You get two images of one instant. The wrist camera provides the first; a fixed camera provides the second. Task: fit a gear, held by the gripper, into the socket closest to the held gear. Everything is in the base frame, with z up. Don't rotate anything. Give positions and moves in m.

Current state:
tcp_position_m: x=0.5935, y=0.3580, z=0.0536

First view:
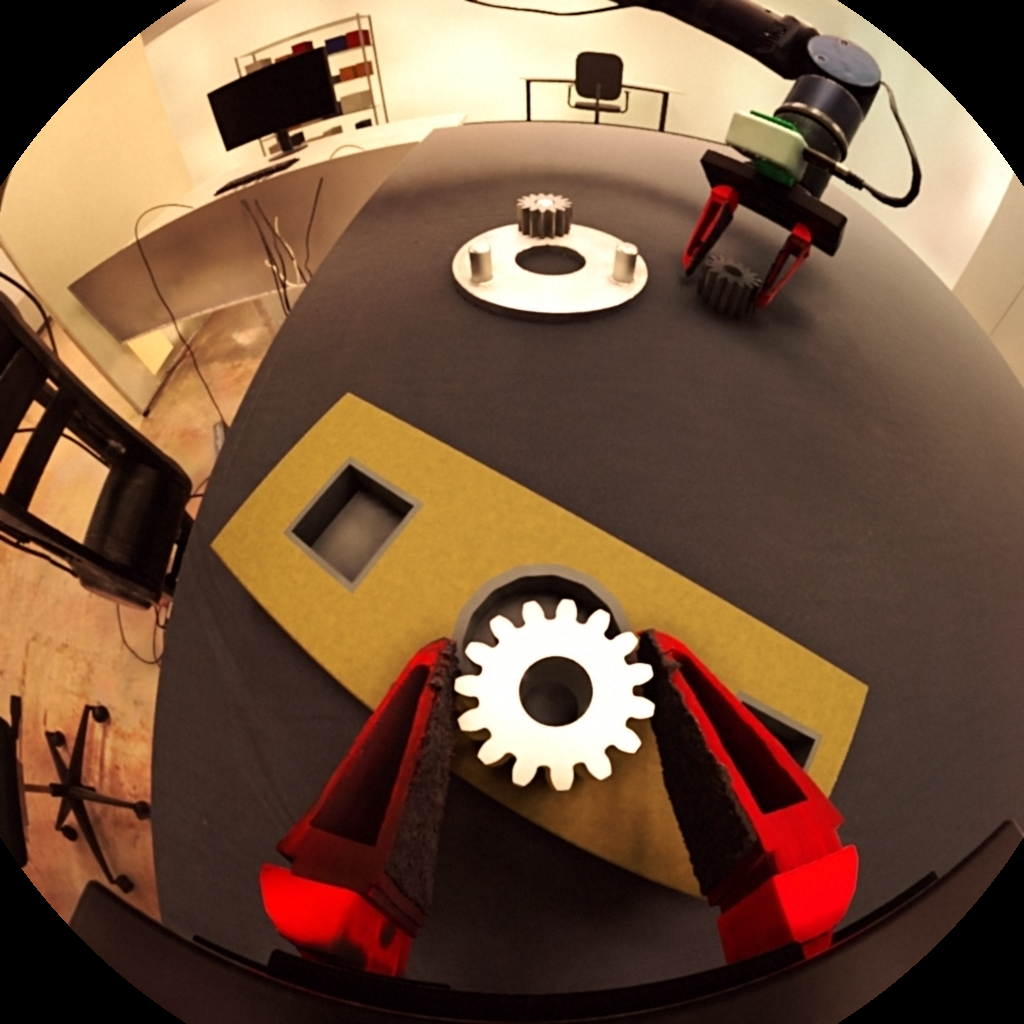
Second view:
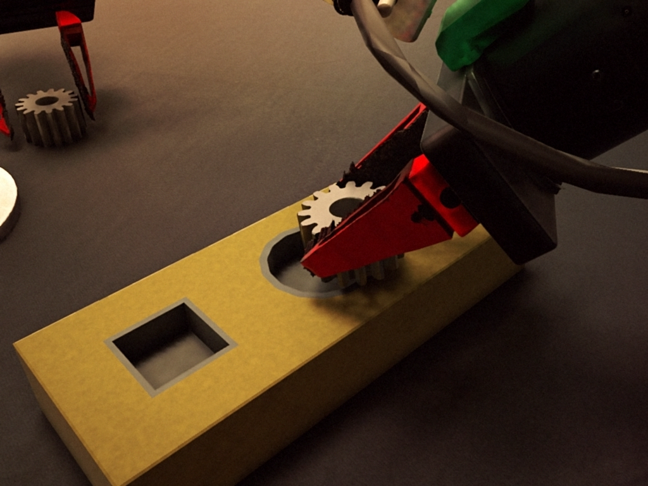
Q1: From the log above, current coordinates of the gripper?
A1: x=0.5935, y=0.3580, z=0.0536
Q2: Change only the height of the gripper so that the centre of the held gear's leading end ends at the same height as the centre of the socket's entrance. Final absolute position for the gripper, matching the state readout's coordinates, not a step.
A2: x=0.5935, y=0.3580, z=0.0502
